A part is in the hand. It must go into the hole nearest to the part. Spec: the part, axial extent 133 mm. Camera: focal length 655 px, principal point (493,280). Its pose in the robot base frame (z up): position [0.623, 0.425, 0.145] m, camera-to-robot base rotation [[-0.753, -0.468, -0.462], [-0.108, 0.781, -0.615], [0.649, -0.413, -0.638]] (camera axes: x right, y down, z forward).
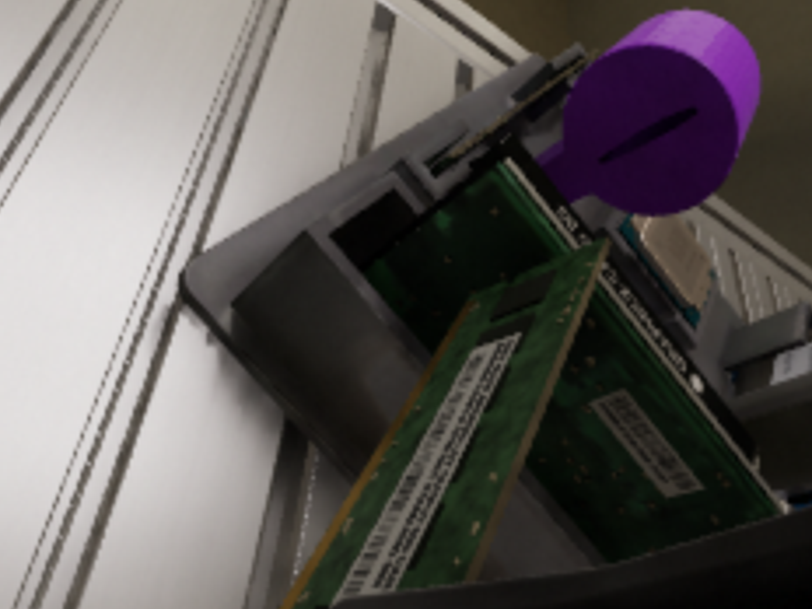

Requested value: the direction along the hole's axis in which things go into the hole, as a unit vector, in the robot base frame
[-0.44, -0.90, 0.00]
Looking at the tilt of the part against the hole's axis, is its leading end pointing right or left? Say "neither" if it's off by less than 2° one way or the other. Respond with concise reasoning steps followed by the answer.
Leading end at (535,271)
50 mm back along its center line: (403,523)
If it were straight, that would be at (370,484)
The difference has a component of 29.0 px right
At about 7.9 px/mm, that's 29.0 / 7.9 = 3.7 mm
Its back end leans asin(3.7 / 50) = 4° that way, so its leading end points left
Answer: Left
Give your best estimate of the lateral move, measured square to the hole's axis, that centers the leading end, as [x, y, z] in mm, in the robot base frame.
[-3.0, 1.5, -6.8]
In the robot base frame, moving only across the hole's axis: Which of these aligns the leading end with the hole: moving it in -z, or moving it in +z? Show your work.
Move right ≈ -2.6 mm, along [-0.63, 0.30, 0.72]
Move down in the image ≈ 7.1 mm, along [-0.65, 0.31, -0.70]
z: -2.6 × 0.72 + 7.1 × -0.7 = -6.8 mm
Answer: -z
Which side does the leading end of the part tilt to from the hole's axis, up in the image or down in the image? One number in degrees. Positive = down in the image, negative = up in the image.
-6
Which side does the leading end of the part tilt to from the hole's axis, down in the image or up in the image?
Up
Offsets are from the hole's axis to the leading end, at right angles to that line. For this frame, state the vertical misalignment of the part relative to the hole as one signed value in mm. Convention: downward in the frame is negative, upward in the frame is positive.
+7.1 mm
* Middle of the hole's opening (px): (645,136)
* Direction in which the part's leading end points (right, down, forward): [0.36, -0.60, 0.71]
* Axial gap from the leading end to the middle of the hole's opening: 89.5 mm
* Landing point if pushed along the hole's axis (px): (657,113)
